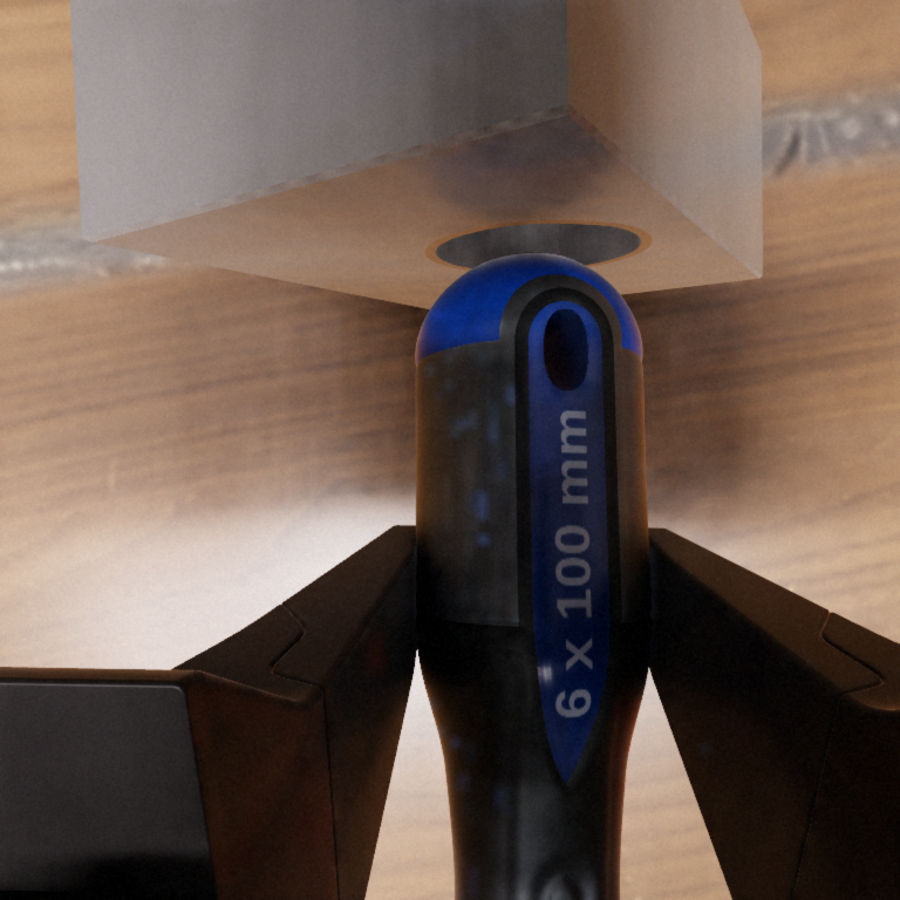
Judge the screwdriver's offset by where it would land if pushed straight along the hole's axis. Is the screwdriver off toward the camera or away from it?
toward
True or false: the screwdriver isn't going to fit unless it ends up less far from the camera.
False
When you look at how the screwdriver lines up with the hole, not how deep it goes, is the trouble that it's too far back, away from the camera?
No
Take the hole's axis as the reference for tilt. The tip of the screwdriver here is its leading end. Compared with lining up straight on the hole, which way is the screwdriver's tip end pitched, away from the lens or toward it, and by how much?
Away from the lens, 10°
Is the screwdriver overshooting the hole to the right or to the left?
left
